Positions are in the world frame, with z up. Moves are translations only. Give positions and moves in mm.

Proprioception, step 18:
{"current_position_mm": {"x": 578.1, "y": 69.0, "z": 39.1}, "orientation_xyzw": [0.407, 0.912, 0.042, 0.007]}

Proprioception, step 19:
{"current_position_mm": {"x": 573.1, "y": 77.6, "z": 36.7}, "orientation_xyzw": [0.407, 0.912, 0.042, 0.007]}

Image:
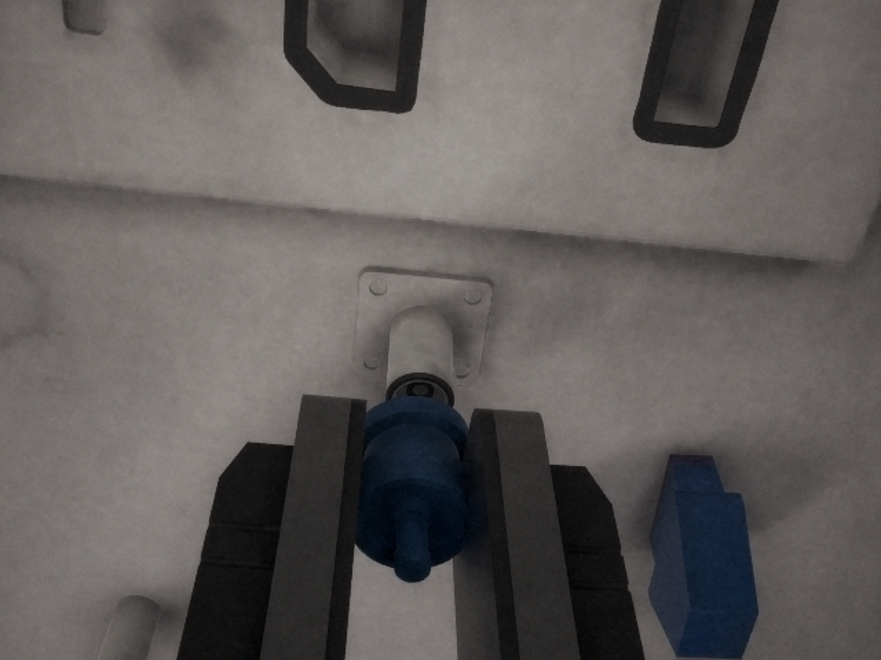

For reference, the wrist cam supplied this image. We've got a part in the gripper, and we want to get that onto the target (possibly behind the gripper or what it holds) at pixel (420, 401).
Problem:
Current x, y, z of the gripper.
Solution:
{"x": 573.1, "y": 77.6, "z": 36.7}
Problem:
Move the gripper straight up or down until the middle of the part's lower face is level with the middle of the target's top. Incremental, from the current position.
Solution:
{"x": 0.0, "y": 0.0, "z": -4.2}
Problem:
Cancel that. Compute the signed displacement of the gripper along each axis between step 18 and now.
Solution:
{"x": -5.0, "y": 8.6, "z": -2.4}
